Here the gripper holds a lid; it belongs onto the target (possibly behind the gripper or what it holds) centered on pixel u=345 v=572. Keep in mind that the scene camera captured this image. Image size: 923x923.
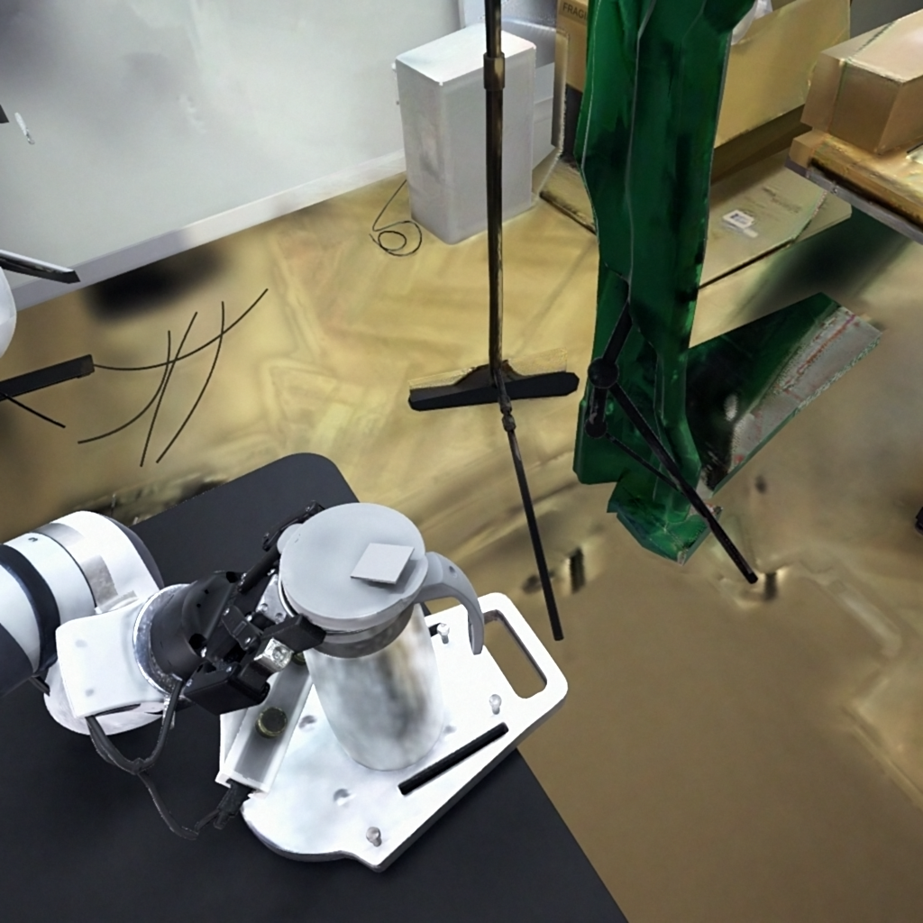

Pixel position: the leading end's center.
(355, 569)
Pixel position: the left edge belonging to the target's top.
(277, 594)
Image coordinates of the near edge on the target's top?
(362, 631)
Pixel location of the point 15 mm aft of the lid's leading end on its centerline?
(352, 554)
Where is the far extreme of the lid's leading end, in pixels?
(338, 518)
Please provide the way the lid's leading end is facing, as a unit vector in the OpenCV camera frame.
[0.02, 0.70, 0.72]
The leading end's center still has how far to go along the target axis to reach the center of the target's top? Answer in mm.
4 mm
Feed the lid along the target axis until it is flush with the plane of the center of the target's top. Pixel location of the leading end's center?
(356, 573)
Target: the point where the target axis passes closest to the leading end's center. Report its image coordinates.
(343, 568)
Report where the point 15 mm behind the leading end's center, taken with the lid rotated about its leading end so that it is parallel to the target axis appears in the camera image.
(351, 556)
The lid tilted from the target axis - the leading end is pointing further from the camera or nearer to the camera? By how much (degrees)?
4° nearer
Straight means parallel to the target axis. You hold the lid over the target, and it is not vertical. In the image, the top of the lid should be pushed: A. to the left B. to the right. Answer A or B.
A
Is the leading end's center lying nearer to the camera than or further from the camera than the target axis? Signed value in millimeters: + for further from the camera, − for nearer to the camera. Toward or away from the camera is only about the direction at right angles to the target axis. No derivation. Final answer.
-3
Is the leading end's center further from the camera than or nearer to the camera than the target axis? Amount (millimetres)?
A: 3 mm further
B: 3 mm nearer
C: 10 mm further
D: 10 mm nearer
B
